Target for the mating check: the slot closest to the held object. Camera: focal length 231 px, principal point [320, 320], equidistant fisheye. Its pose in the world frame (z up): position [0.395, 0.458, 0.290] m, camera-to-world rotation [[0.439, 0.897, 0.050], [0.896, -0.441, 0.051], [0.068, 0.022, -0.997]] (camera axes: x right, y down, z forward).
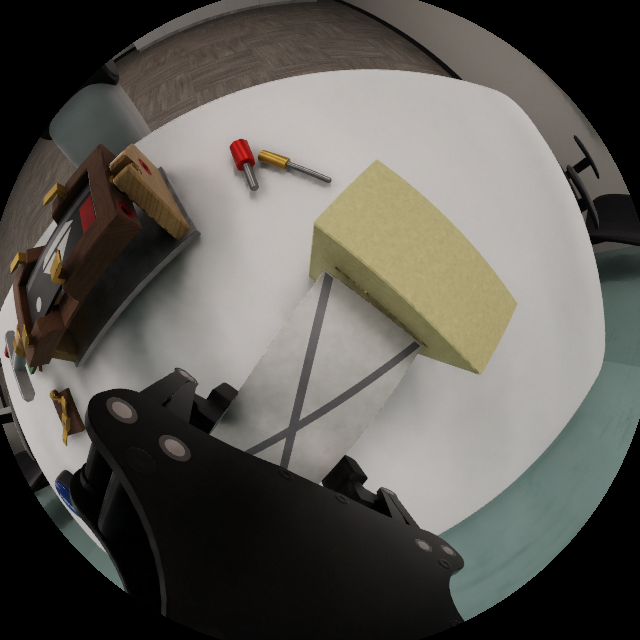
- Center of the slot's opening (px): [386, 309]
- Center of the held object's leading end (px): [377, 309]
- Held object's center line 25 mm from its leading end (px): [344, 357]
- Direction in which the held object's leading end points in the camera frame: [0.58, -0.81, 0.08]
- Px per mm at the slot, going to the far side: 0.5
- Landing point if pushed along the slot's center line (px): [380, 305]
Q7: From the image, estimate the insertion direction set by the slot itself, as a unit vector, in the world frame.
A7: [-0.42, 0.91, 0.00]
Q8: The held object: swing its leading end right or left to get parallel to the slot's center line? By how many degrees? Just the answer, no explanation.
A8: 4° right
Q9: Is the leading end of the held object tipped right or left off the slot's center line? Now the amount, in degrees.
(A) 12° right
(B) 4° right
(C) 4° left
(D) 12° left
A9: C
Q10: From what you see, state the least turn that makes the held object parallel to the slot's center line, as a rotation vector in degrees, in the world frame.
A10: [3, 2, -3]
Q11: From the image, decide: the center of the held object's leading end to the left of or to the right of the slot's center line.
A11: Left
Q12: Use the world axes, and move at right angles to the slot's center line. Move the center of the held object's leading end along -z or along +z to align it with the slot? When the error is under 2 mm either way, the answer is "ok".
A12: ok
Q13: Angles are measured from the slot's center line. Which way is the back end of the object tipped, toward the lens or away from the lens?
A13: Toward the lens
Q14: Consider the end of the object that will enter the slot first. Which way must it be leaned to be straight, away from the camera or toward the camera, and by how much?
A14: Toward the camera, 3°
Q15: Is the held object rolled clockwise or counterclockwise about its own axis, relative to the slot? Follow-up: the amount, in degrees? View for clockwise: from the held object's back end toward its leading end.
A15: 1° clockwise
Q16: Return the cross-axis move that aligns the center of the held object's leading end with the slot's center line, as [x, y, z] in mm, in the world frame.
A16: [2.9, 1.4, 0.8]
